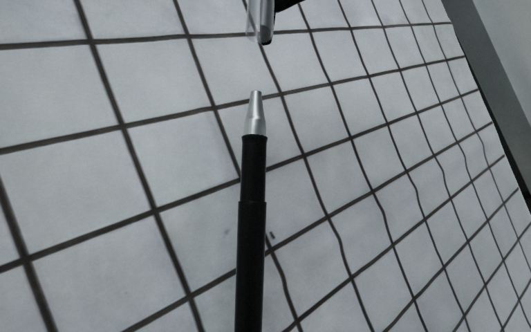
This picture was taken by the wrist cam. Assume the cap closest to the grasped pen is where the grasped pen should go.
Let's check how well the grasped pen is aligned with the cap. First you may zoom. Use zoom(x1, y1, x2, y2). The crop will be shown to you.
zoom(180, 0, 390, 210)
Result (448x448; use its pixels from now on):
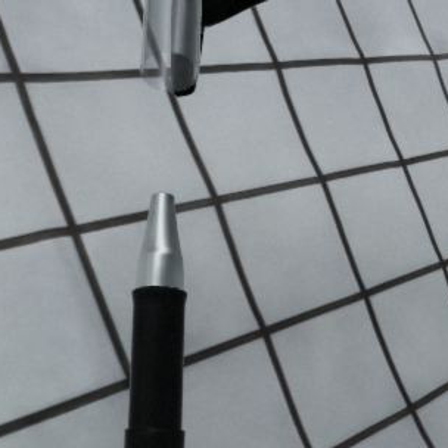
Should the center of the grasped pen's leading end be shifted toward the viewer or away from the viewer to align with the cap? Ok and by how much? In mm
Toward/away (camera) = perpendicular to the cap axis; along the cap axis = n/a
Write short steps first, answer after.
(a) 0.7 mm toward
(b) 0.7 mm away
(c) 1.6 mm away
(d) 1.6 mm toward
Leading end at x=162, y=194, cap at x=169, y=72
Gap along the axis ≈ 21.9 mm
Pushed straight in, it lands at x=168, y=79
Its miss has a component of 6.7 px away from the viewer
Scale that way ≈ 4.1 px/mm
Offset = 6.7 / 4.1 = 1.6 mm
So: d
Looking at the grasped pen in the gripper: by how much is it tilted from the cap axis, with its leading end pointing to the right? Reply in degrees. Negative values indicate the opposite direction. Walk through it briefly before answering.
Leading end at x=162, y=194
30 mm back along its center line: x=156, y=385
If it were straight, that would be at x=153, y=377
The difference has a component of 3.8 px to the right
At about 6.72 px/mm, that's 3.8 / 6.72 = 0.6 mm
Its back end leans asin(0.6 / 30) = 1° that way, so its leading end points to the left
So: -1
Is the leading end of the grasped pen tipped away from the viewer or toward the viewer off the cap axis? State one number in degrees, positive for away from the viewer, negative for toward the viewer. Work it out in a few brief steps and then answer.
If it were straight, the grasped pen would be seen about 59° from end-on
It's seen about 74° from end-on
Its back end leans 74 - 59 = 15° away from the viewer, so its leading end points toward the viewer
So: -15
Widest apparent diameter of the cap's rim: 55 px
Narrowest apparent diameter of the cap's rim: 37 px
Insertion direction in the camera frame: [0.04, -0.95, 0.32]
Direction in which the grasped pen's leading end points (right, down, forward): [0.03, -1.00, 0.07]
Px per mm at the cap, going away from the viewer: 4.1
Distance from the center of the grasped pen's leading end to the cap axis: 1.6 mm
